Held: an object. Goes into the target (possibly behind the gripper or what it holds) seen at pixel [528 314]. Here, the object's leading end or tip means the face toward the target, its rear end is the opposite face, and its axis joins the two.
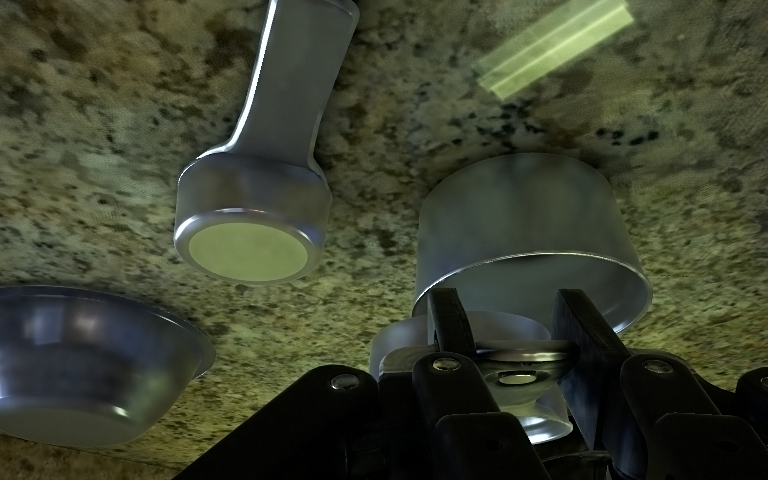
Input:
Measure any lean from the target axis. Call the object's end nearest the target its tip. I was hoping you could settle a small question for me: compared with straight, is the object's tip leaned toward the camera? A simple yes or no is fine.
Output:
Yes

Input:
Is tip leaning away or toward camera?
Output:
toward

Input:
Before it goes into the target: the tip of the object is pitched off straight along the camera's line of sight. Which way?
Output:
Toward the lens

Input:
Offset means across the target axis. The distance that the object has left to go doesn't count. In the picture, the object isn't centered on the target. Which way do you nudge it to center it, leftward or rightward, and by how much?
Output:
Rightward, 26.3 mm

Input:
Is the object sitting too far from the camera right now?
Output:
Yes

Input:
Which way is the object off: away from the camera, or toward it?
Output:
away

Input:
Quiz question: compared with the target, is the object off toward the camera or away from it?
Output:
Away from it
